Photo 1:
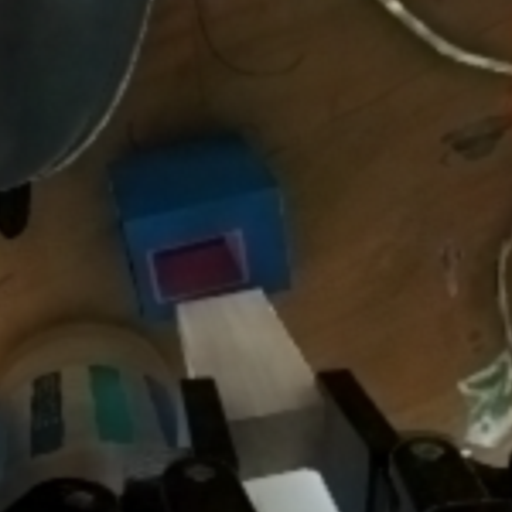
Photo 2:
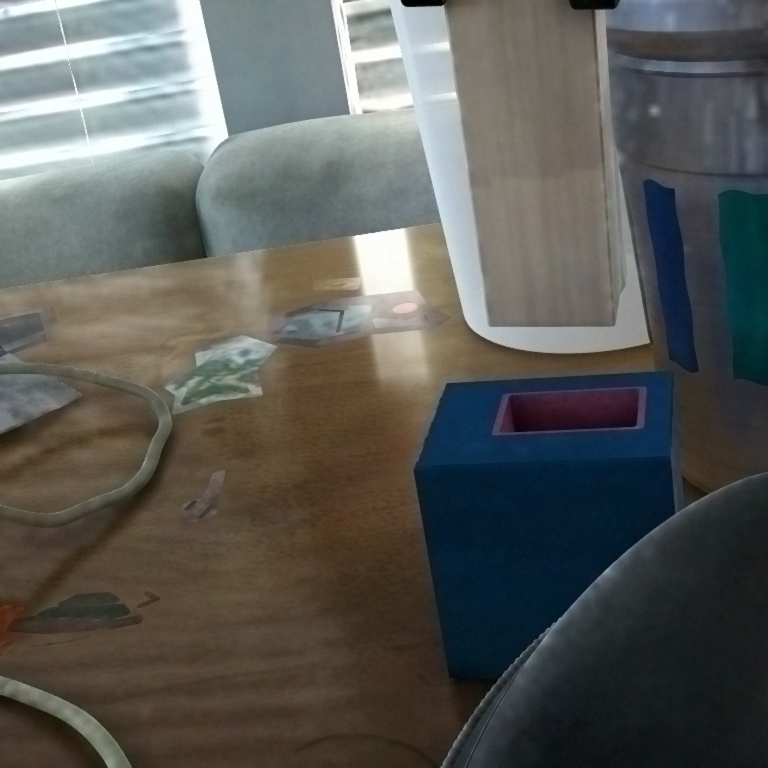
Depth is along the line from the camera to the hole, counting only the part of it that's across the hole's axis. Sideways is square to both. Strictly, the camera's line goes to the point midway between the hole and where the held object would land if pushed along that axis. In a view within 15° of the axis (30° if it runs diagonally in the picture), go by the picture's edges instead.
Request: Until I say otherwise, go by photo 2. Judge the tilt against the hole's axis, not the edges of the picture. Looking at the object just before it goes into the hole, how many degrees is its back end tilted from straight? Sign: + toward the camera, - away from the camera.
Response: +12°

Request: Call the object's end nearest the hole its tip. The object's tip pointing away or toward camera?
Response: away

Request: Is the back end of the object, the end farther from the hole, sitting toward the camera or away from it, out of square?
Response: Toward the camera

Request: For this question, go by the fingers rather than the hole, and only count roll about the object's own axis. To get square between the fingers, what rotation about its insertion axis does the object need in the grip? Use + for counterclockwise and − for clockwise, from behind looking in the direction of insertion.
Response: -8°

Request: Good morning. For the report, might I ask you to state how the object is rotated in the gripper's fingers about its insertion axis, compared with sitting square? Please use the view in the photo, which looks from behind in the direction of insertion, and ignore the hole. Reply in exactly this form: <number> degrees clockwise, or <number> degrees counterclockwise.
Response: 8 degrees counterclockwise

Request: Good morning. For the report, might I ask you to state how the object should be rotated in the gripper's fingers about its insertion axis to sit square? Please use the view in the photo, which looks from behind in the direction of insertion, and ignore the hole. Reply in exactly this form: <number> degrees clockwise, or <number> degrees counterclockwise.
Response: 8 degrees clockwise

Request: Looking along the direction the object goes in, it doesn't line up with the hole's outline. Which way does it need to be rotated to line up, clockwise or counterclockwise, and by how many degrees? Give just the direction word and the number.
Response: counterclockwise 3

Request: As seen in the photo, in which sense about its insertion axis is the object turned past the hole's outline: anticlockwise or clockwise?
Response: clockwise

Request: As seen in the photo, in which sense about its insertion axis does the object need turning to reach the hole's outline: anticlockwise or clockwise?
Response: anticlockwise

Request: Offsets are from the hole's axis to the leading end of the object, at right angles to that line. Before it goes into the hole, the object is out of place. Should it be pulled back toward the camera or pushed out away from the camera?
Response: Pulled back

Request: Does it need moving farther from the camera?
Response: No.
